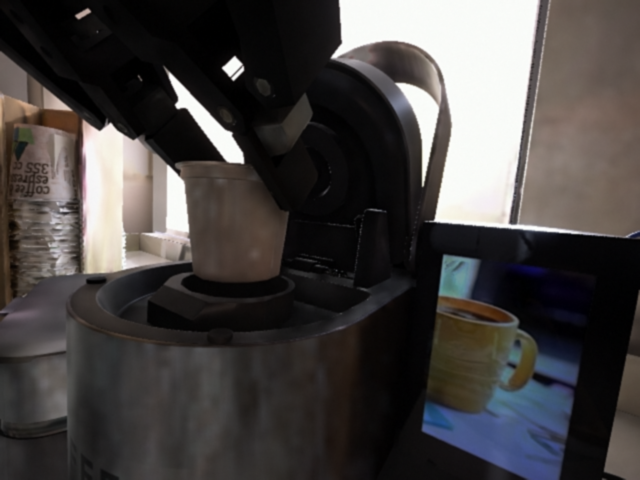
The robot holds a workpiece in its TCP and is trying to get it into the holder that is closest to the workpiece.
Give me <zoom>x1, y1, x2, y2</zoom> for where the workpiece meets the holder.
<zoom>130, 150, 350, 370</zoom>
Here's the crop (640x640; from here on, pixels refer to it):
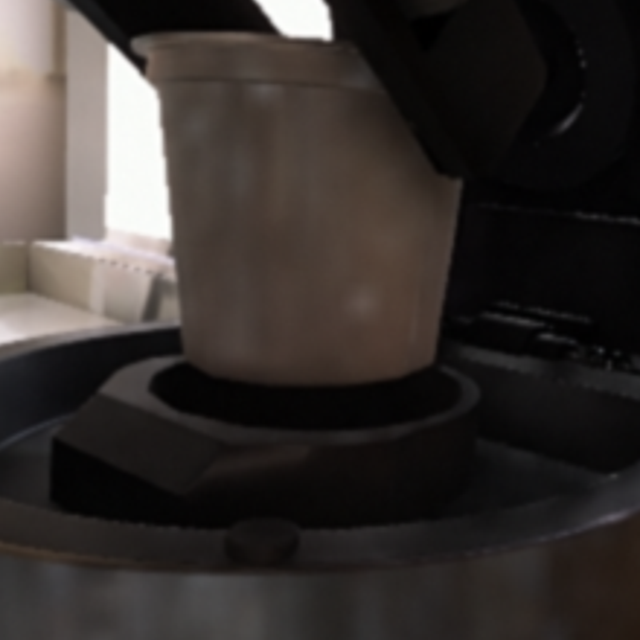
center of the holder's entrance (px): (313, 385)
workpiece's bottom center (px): (314, 358)
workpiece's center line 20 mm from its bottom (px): (318, 227)
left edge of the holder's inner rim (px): (149, 385)
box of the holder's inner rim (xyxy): [148, 352, 463, 432]
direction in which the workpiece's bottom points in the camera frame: [-0.06, 0.99, 0.10]
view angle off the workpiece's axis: 77°
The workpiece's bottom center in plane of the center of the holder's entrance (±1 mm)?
no
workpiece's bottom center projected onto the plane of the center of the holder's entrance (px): (313, 384)
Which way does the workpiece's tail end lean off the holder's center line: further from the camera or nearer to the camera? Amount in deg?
1° further
